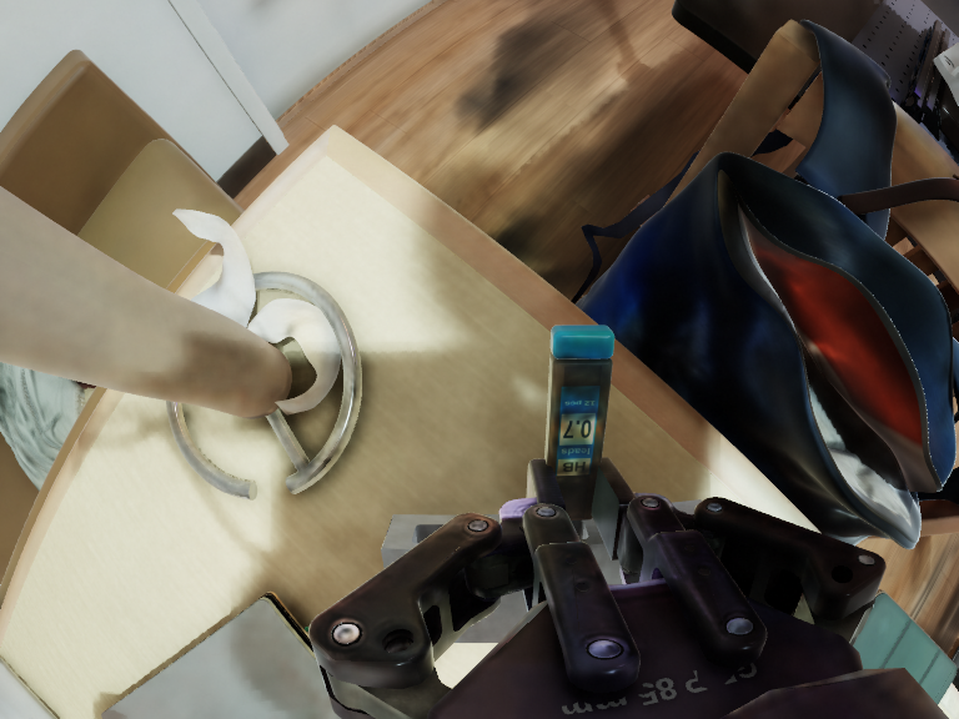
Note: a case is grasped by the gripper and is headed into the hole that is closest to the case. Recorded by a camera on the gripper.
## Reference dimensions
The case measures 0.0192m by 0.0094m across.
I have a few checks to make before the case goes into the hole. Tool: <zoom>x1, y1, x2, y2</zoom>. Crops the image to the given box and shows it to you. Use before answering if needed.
<zoom>400, 310, 670, 580</zoom>
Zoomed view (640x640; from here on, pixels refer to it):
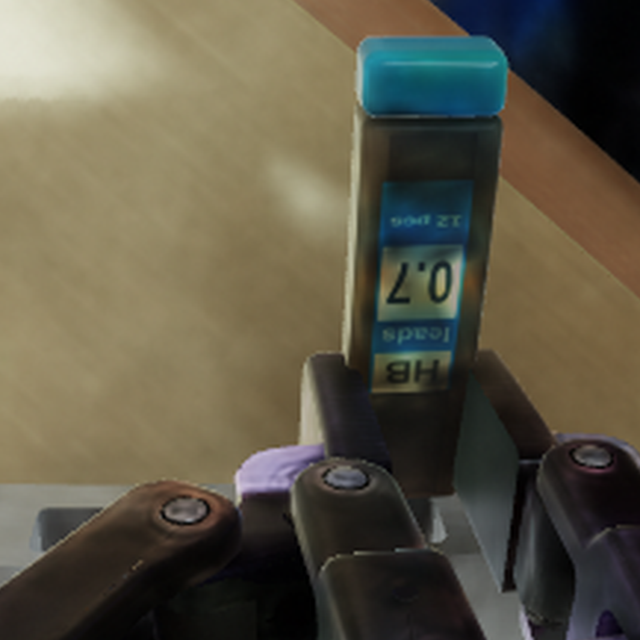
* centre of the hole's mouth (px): (372, 523)
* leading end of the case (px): (394, 484)
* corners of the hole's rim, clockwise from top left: (299, 504), (434, 497), (448, 541), (305, 549)
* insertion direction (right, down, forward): [0.04, 0.97, 0.23]
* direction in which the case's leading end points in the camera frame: [0.02, 0.93, 0.38]
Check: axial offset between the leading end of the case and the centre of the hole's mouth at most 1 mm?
no
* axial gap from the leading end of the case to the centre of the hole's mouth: 7.6 mm
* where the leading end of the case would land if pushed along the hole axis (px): (392, 522)
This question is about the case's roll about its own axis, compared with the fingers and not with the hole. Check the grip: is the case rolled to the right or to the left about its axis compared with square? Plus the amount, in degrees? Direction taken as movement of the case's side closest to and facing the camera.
1° left
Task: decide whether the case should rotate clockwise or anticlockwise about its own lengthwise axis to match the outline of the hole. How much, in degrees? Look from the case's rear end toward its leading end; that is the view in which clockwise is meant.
1° clockwise
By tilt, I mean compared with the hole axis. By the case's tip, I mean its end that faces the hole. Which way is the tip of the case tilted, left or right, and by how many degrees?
Left, 3 degrees
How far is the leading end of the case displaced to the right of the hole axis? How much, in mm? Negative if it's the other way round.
3.3
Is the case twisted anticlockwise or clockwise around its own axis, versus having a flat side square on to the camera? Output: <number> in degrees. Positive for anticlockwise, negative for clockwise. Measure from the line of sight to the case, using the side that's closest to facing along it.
12
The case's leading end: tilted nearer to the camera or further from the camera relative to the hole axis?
further
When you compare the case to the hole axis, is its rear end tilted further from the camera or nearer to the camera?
nearer
